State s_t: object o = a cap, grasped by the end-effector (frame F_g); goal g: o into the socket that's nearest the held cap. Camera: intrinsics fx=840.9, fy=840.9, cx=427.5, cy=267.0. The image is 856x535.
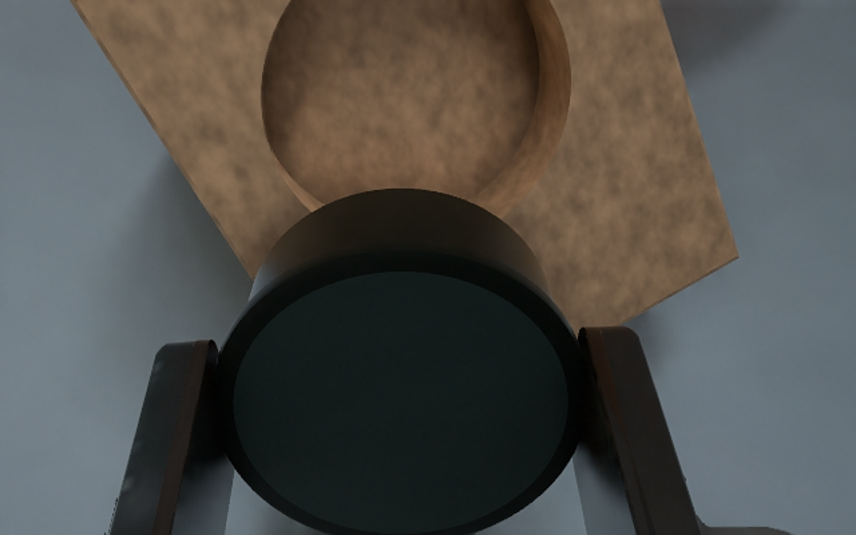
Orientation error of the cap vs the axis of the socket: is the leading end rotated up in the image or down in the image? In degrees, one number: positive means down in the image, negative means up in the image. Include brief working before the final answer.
Leading end at [401, 325]
20 mm back along its center line: [401, 415]
If it were straight, that would be at [438, 396]
The difference has a component of 16.9 px down in the image
At about 6.95 px/mm, that's 16.9 / 6.95 = 2.4 mm
Its tail end leans asin(2.4 / 20) = 7° that way, so its leading end points up in the image
Answer: -7
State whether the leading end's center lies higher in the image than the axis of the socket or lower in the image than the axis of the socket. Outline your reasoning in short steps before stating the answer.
Leading end at [401, 325], socket at [423, 99]
Gap along the axis ≈ 7.0 mm
Pushed straight in, it lands at [390, 305]
Its miss has a component of 202.0 px down in the image
Scale that way ≈ 6.54 px/mm
Offset = 202.0 / 6.54 = 30.9 mm
Answer: Lower
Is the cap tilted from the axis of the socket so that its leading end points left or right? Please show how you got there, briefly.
Leading end at [401, 325]
20 mm back along its center line: [401, 415]
If it were straight, that would be at [438, 396]
The difference has a component of 36.2 px left
At about 7.93 px/mm, that's 36.2 / 7.93 = 4.6 mm
Its tail end leans asin(4.6 / 20) = 13° that way, so its leading end points right
Answer: Right
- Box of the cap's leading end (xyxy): [249, 187, 551, 440]
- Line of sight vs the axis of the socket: 19°
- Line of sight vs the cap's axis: 34°
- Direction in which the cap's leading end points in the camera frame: [-0.03, -0.50, 0.87]
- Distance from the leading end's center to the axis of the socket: 31.3 mm
